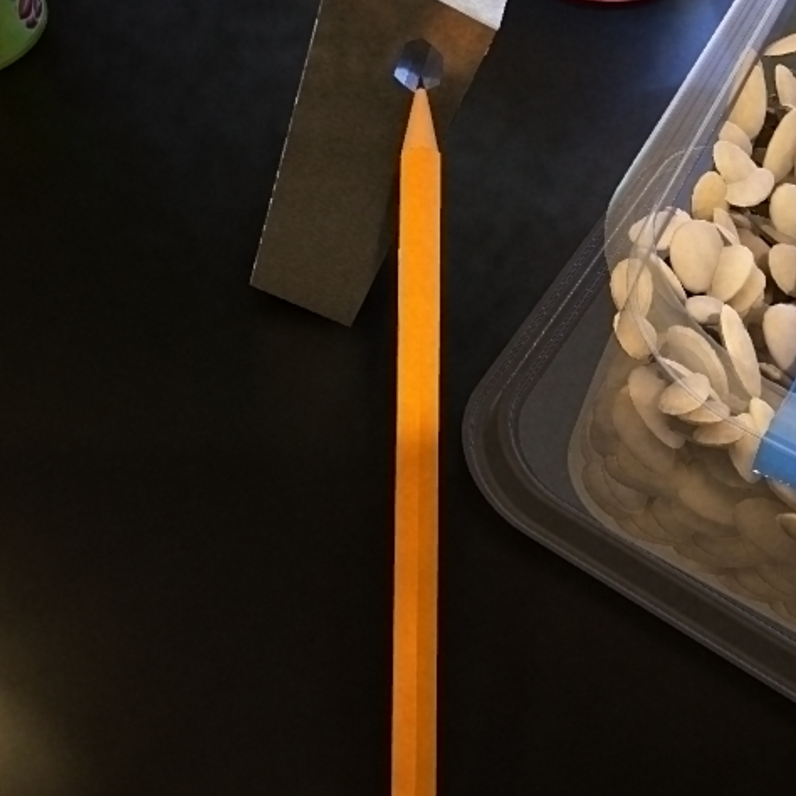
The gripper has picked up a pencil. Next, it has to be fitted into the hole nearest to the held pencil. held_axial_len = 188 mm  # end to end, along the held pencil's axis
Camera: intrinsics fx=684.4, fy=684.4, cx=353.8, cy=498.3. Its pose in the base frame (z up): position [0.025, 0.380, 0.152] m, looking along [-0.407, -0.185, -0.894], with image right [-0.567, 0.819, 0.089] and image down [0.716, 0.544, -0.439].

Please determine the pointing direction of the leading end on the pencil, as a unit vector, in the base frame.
[-0.77, -0.54, 0.35]

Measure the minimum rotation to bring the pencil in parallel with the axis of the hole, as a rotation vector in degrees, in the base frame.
[7, -19, -14]

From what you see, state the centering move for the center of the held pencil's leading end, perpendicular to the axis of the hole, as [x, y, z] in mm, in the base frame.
[0.4, -1.0, 0.1]

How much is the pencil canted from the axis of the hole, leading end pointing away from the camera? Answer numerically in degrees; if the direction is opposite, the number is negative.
-18

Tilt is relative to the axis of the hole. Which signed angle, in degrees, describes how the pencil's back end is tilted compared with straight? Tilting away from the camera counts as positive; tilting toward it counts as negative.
+18°

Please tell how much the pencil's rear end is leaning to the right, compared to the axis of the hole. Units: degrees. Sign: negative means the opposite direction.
17

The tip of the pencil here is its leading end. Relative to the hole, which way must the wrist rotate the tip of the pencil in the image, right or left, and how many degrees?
Right, 17 degrees

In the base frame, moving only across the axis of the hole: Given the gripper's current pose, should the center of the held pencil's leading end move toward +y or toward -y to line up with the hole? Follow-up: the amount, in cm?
-y, 0.1 cm

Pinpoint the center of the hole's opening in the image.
(418, 66)

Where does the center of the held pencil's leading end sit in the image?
(420, 76)

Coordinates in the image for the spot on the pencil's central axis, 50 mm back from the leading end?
(418, 342)

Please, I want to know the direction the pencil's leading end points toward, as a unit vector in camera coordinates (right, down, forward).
[0.02, -0.99, 0.10]

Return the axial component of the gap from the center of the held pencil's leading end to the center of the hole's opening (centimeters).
0.3 cm

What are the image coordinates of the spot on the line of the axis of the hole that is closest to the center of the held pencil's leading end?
(415, 74)

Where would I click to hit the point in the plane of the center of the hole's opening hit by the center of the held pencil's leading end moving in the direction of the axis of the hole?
(423, 68)
